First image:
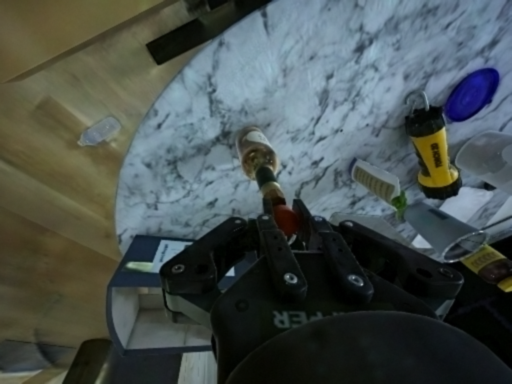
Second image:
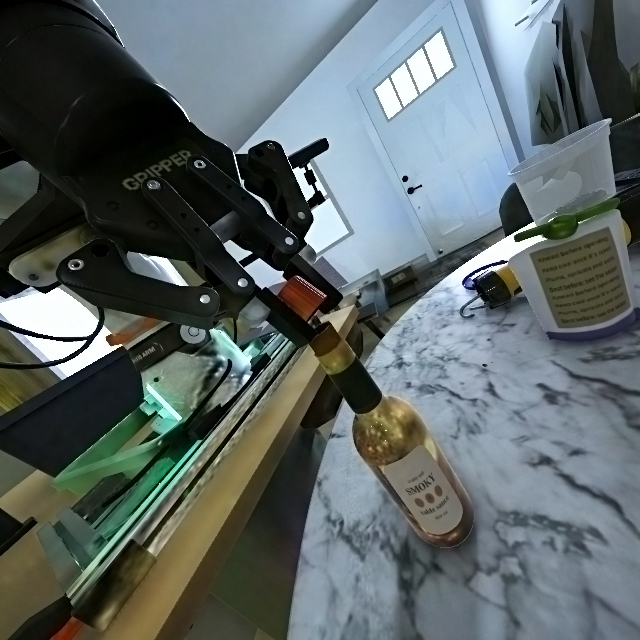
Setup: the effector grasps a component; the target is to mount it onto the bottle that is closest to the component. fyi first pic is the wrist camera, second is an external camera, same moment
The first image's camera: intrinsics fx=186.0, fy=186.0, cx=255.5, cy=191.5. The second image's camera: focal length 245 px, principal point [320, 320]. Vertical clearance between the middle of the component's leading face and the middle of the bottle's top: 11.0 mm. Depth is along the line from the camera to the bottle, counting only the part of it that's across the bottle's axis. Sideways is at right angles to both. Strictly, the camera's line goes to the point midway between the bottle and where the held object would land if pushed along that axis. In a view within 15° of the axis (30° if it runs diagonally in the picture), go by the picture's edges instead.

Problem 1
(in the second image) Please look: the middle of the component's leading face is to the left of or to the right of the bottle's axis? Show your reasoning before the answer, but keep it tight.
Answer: Leading end at [314, 312], bottle at [317, 330]
Gap along the axis ≈ 11.0 mm
Pushed straight on, it lands at [324, 327]
Its miss has a component of 7.7 px to the right
Scale that way ≈ 1.71 px/mm
Offset = 7.7 / 1.71 = 4.5 mm
=> right

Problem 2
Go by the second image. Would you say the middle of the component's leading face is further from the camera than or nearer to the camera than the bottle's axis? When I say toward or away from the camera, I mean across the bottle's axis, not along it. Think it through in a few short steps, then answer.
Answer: The second image: leading end at [314, 312], bottle at [317, 330]
The first image: leading end at [281, 216], bottle at [276, 204]
Let g be the gap along the axis, d the offset away from the second image's camera, and s the offset to the right in the second image
s ≈ 4.5 mm
In the second image it looks 9.4 mm out along the axis: 0.96 g + 0.28 d = 9.4
In the first image it looks -0.4 mm across the axis (right is positive): 0.79 d + 0.61 s = -0.4
Solving: g = 11.0 mm, d = -4.0 mm
=> nearer

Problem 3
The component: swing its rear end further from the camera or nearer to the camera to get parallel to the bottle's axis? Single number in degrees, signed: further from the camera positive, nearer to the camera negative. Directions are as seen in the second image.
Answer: -17
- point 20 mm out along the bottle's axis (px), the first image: [282, 219]
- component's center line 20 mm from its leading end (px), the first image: [285, 225]
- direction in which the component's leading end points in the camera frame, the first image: [-0.05, -0.20, 0.98]
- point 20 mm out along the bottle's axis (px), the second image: [298, 302]
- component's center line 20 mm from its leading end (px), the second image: [287, 290]
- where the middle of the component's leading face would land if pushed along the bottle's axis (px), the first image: [277, 209]

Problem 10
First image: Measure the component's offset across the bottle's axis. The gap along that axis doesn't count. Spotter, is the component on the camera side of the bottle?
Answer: No

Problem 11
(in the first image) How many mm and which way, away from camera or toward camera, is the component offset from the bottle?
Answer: 6.0 mm away from the camera.
